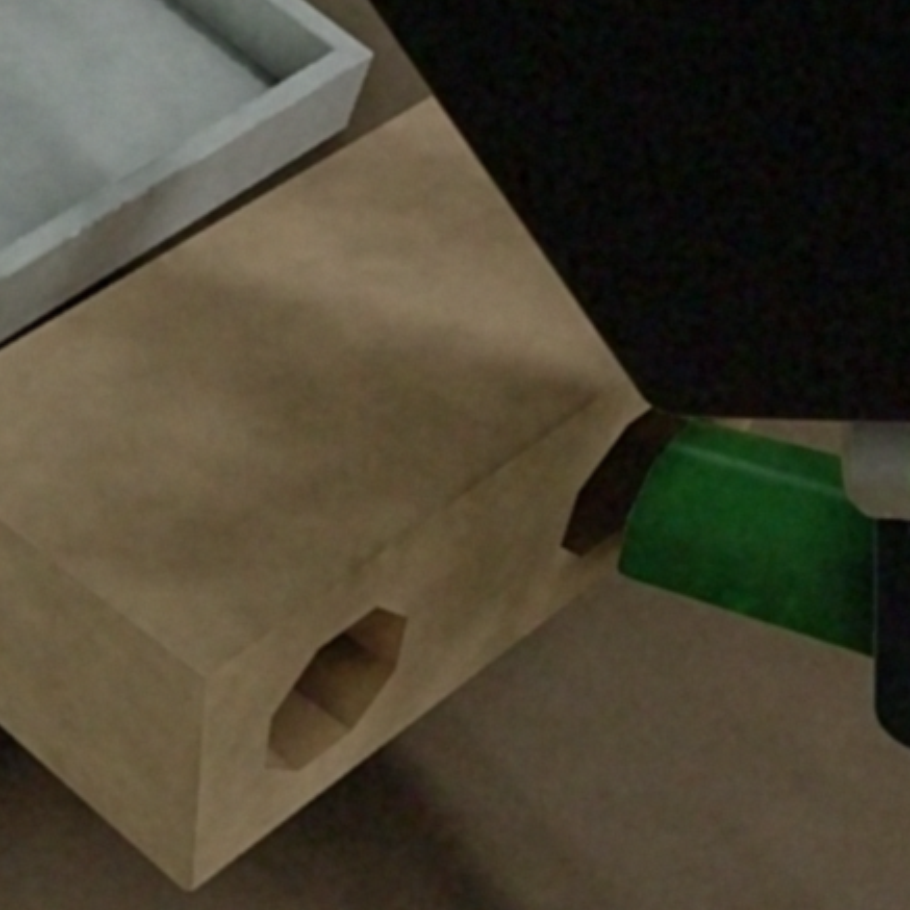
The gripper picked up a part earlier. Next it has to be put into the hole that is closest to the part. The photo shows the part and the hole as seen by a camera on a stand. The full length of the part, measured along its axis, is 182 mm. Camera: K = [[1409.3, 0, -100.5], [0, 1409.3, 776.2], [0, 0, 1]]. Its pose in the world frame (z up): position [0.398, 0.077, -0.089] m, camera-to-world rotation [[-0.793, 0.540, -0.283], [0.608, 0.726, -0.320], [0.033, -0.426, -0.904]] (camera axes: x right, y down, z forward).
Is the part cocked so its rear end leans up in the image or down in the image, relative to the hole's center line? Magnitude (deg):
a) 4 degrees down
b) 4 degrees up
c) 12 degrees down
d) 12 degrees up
d
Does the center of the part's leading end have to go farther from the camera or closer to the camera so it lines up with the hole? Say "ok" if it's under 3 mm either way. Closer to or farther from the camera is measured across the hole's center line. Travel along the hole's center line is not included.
closer
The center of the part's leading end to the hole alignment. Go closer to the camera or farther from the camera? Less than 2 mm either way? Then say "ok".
closer
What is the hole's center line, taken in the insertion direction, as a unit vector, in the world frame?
[0.00, -0.97, -0.26]
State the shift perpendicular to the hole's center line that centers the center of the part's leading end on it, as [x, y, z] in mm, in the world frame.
[2.5, -0.8, 2.9]
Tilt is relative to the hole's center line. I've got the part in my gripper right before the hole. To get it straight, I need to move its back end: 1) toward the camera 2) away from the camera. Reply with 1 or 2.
1
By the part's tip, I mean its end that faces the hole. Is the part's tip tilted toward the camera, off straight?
Yes.
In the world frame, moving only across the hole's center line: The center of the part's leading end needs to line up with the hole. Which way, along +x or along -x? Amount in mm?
+x, 3 mm
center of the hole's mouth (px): [626, 476]
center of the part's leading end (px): [657, 501]
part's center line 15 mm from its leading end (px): [842, 554]
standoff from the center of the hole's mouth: 2 mm
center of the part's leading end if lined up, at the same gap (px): [649, 488]
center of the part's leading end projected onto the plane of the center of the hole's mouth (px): [635, 489]
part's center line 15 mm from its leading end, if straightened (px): [818, 588]
